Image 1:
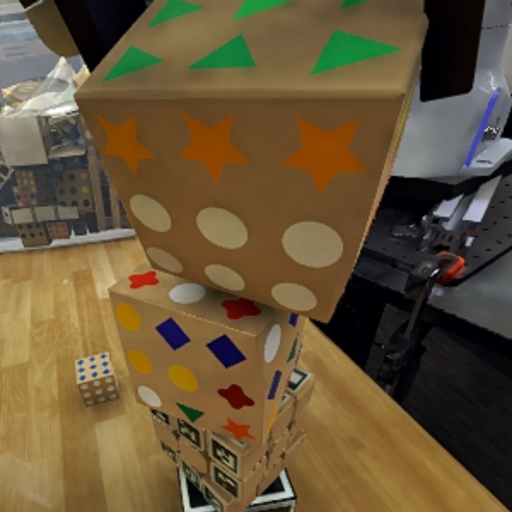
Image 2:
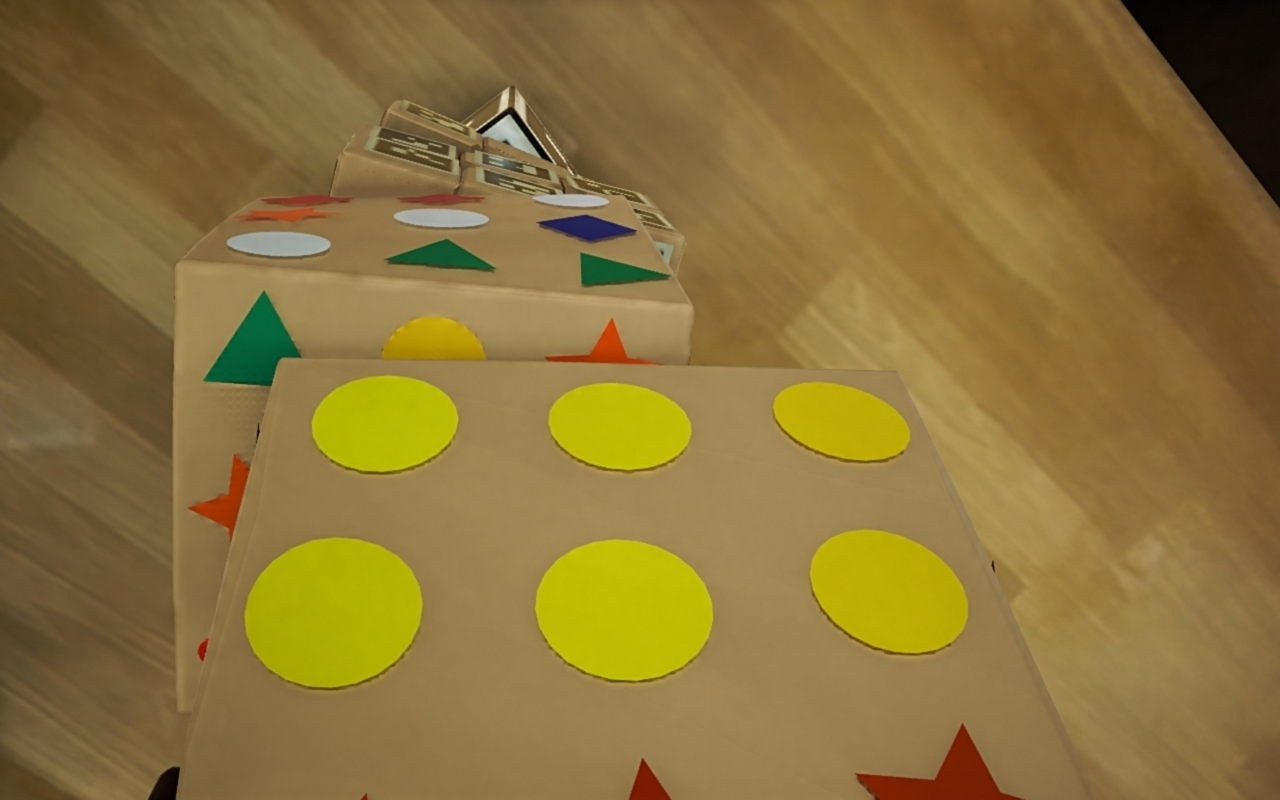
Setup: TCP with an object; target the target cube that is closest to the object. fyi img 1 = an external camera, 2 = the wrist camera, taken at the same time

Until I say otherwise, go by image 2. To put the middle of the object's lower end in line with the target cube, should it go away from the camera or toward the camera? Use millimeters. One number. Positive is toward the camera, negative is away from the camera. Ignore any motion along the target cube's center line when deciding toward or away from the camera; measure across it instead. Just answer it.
-3.8
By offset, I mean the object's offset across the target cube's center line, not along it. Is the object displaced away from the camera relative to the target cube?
No
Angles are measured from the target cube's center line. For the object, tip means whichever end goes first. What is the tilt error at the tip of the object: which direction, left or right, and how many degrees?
Left, 4°
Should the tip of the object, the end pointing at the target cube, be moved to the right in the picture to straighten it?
Yes
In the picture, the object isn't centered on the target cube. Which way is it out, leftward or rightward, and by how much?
Rightward, 16.5 mm
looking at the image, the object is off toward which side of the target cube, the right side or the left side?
the right side
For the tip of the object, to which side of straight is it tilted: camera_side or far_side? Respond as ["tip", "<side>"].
["tip", "camera_side"]
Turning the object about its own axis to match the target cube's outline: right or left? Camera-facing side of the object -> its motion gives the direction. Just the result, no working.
right
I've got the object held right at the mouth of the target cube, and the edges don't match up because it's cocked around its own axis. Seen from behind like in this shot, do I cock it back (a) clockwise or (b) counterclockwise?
a
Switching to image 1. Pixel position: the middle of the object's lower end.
x=267, y=227
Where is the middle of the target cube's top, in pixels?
x=217, y=266
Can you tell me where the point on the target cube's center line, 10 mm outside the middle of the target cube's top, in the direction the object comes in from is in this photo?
x=216, y=240
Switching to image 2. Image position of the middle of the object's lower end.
x=575, y=561
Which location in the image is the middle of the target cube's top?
x=424, y=523
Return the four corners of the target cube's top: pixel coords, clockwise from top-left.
x=164, y=260, x=698, y=309, x=638, y=739, x=172, y=720
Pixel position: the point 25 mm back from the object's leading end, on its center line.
x=601, y=781
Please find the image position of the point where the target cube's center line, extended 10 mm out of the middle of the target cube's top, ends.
x=417, y=564
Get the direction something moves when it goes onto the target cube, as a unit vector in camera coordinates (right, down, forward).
[-0.10, -0.34, 0.94]
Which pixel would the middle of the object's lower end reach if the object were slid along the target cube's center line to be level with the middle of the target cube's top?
x=569, y=498
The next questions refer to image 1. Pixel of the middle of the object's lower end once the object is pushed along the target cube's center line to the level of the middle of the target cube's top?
x=265, y=270
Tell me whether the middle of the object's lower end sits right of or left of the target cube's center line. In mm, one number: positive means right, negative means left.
16.6
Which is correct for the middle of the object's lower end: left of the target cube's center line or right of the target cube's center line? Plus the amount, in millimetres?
right, 16.6 mm
